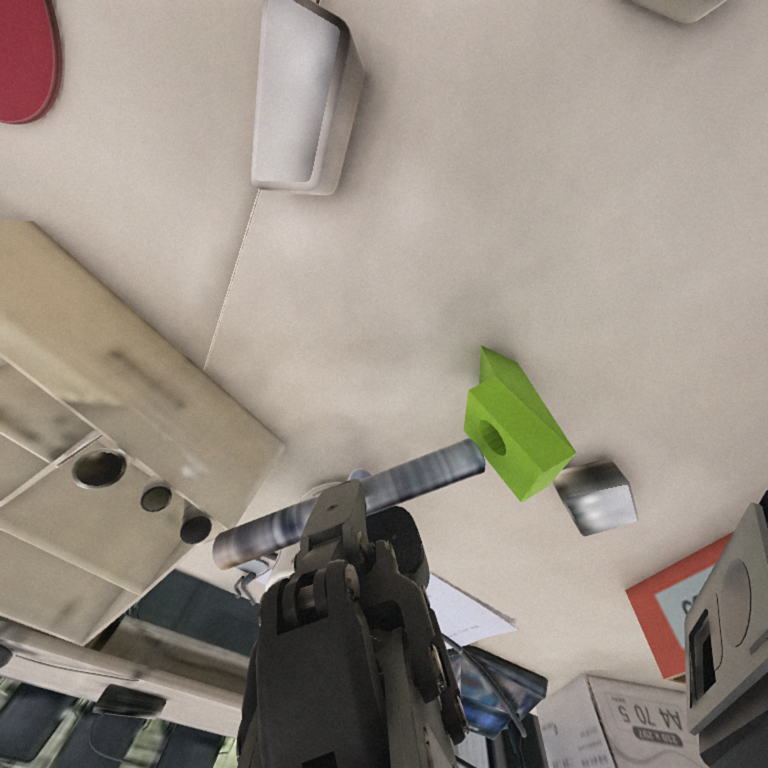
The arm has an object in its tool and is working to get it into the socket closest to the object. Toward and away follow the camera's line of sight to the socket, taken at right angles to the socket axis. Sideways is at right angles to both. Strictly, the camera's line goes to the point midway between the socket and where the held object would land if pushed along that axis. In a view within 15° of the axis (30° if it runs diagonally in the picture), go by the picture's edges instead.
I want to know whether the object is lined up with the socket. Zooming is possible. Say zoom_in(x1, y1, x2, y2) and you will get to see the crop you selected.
zoom_in(330, 370, 550, 590)
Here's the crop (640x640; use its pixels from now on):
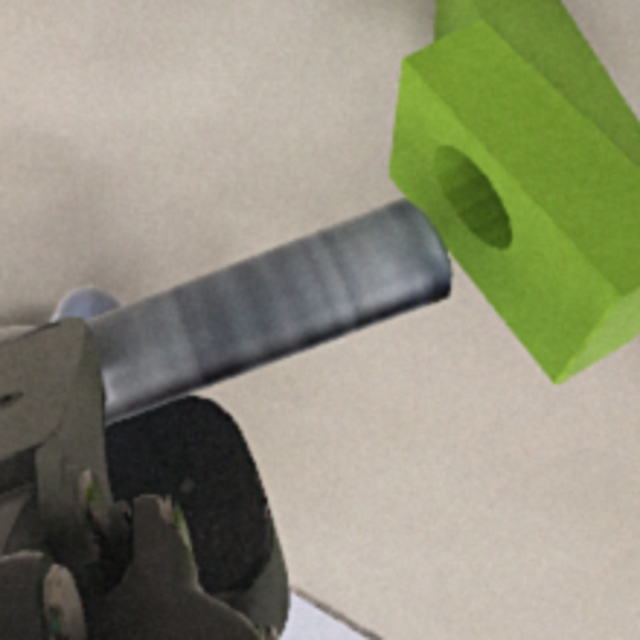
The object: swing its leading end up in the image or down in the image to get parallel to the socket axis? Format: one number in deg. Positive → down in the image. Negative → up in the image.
-7.6
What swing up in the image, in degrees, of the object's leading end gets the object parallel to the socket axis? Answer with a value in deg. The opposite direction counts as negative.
7.6
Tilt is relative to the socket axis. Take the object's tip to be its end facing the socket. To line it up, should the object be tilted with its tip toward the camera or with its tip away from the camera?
Tilt it 4.4° with its tip away from the camera.
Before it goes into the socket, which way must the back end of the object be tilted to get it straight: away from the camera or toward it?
The back end must be tilted 4.4° toward the camera.
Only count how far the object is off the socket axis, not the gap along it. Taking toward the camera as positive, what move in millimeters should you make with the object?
13.0 mm
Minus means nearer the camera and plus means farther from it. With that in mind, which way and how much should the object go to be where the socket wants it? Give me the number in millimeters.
-13.0 mm
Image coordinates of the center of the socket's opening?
(470, 196)
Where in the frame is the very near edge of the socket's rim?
(492, 183)
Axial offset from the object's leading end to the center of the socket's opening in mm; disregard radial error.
5.6 mm
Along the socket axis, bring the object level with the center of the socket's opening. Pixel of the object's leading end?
(458, 229)
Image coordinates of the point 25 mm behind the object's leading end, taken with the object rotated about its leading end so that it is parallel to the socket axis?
(316, 308)
